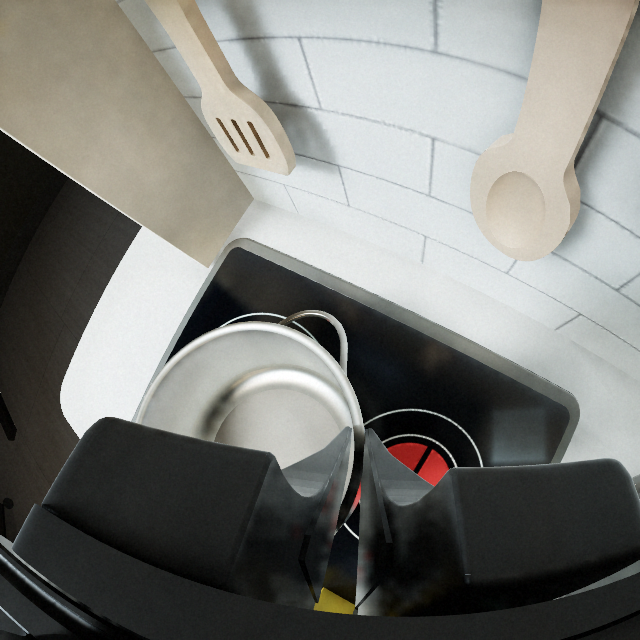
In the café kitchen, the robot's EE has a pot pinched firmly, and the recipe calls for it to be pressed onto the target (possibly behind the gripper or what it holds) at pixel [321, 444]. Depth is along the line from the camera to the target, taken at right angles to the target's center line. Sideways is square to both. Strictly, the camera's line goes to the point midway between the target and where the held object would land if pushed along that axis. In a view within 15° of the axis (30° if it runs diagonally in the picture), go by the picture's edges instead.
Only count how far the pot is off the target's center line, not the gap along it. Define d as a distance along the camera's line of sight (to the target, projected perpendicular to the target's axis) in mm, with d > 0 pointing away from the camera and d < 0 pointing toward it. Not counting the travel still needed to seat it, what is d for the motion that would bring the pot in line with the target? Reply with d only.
-25
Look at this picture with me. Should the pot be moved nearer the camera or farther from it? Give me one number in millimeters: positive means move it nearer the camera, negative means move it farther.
+25 mm
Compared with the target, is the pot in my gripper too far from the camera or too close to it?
It's too far from the camera.
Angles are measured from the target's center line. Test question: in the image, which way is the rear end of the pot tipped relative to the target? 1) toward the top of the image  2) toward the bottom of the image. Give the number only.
1
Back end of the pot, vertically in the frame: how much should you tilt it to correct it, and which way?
14.1°, down
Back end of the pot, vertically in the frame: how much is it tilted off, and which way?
14.1°, up
